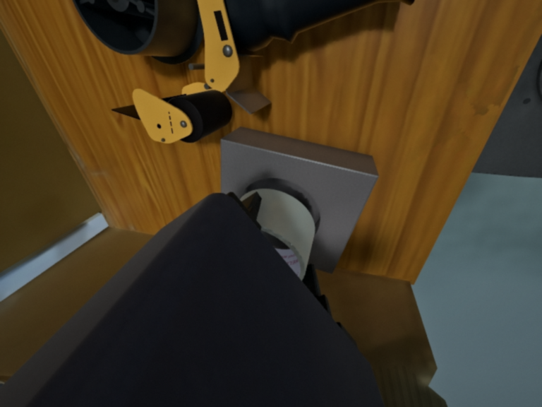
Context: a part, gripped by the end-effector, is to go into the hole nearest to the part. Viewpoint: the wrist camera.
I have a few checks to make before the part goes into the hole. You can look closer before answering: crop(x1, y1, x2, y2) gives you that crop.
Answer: crop(170, 150, 330, 310)
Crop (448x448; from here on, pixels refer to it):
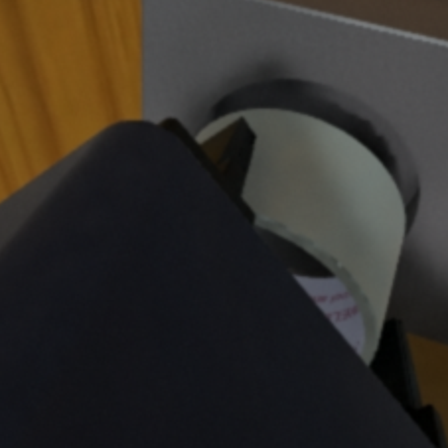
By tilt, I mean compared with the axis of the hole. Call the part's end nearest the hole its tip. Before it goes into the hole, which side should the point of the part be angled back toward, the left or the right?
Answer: It should be angled back toward the left.
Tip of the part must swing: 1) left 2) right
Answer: 1
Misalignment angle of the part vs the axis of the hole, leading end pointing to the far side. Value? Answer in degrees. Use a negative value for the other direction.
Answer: -5
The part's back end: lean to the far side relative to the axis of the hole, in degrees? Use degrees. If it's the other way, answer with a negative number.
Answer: 5
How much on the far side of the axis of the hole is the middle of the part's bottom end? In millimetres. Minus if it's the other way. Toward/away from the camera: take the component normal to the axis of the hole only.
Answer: 0.8
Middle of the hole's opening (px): (300, 185)
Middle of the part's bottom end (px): (289, 205)
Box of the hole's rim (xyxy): [191, 79, 419, 272]
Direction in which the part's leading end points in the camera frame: [0.32, -0.59, 0.74]
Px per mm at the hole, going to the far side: 2.1
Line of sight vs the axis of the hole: 39°
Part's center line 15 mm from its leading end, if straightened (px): (278, 231)
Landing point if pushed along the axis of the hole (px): (297, 186)
